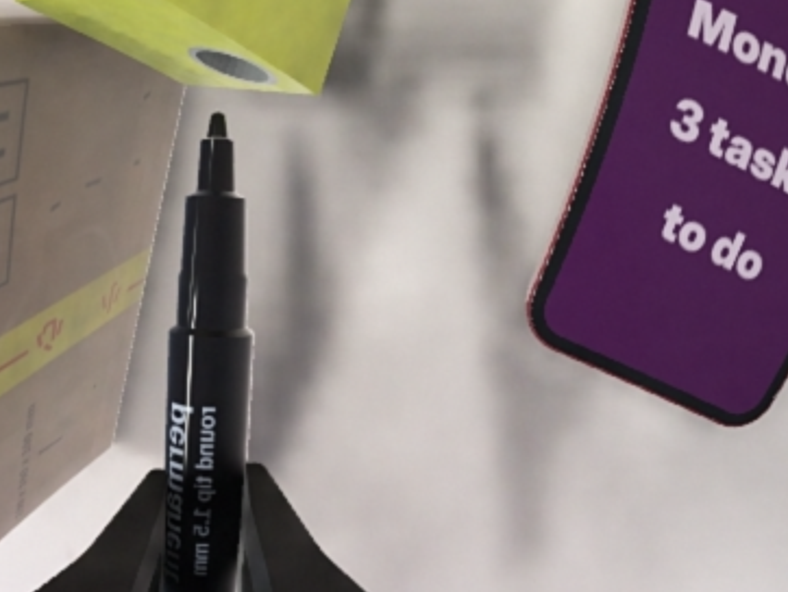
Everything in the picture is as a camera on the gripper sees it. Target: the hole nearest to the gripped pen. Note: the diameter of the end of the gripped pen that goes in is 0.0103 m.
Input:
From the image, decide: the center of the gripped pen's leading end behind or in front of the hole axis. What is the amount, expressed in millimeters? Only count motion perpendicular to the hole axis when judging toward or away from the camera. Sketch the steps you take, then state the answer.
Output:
Leading end at (218, 109), hole at (232, 66)
Gap along the axis ≈ 6.7 mm
Pushed straight in, it lands at (230, 72)
Its miss has a component of 6.1 px away from the viewer
Scale that way ≈ 1.5 px/mm
Offset = 6.1 / 1.5 = 4.1 mm
=> 4.1 mm behind
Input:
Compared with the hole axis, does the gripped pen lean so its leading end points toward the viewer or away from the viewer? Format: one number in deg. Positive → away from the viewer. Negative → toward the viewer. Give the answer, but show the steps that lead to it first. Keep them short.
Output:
If it were straight, the gripped pen would be seen about 79° from end-on
It's seen about 78° from end-on
Its rear end leans 79 - 78 = 1° toward the viewer, so its leading end points away from the viewer
=> +1
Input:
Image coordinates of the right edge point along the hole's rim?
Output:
(268, 79)
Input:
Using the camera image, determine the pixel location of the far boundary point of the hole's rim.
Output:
(229, 75)
